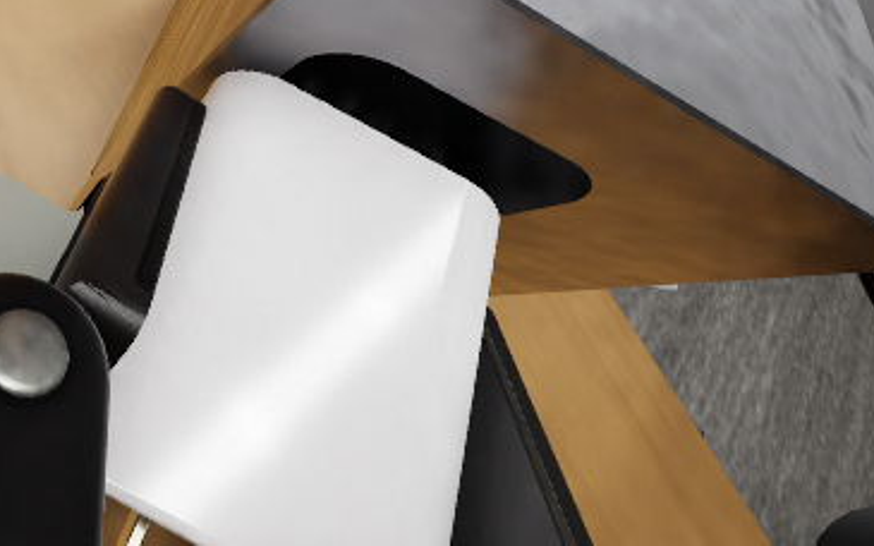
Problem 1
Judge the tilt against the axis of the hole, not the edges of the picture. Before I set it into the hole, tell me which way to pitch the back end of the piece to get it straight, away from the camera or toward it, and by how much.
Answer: Away from the camera by 7°
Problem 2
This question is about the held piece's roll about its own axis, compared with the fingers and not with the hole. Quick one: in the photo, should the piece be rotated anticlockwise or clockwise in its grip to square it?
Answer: It should be rotated clockwise in its grip.
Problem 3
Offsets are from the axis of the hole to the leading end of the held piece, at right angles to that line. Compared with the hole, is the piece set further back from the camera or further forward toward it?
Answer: Further back
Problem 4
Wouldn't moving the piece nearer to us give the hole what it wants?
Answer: Yes
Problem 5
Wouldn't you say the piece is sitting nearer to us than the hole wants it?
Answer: No
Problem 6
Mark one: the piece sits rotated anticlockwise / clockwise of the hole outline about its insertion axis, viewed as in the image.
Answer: anticlockwise
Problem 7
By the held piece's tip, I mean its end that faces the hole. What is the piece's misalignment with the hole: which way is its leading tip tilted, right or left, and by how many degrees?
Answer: Right, 6 degrees
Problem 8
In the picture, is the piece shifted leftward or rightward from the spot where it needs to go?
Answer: It's shifted leftward.
